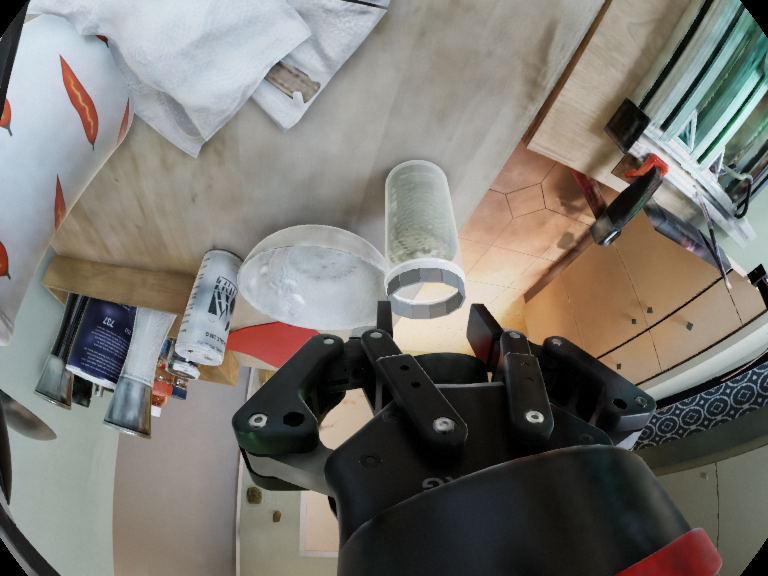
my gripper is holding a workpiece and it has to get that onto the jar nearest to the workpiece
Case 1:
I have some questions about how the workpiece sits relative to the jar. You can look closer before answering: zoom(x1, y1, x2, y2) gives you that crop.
zoom(310, 250, 530, 470)
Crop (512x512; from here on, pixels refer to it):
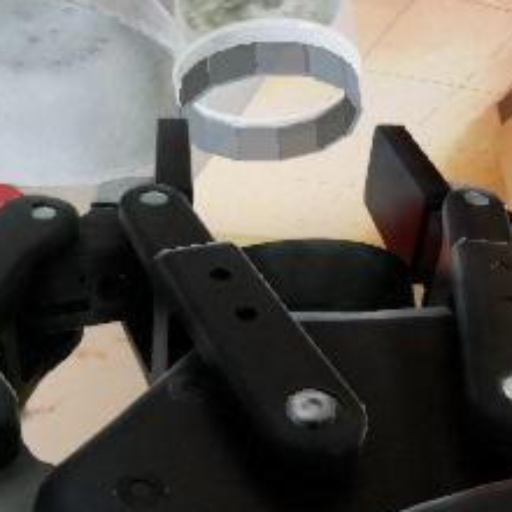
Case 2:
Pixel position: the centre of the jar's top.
(270, 121)
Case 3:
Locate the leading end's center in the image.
(291, 293)
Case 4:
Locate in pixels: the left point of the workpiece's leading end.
(171, 301)
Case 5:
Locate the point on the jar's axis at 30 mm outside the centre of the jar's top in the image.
(277, 239)
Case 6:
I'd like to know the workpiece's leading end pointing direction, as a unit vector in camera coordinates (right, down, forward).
[0.01, -0.77, 0.63]
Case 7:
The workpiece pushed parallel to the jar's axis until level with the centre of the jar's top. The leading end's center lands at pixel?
(279, 111)
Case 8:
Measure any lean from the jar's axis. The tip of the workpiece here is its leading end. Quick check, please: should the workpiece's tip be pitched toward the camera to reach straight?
Yes
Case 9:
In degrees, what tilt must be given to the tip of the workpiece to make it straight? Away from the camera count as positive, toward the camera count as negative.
-7°
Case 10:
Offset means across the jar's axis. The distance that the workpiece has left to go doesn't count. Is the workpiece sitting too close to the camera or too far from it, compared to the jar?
Too close
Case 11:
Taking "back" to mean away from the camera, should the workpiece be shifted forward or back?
back
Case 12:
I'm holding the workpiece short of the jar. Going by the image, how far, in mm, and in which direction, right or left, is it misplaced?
2 mm, right
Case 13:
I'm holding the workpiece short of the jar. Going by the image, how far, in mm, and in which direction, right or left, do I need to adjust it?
2 mm, left
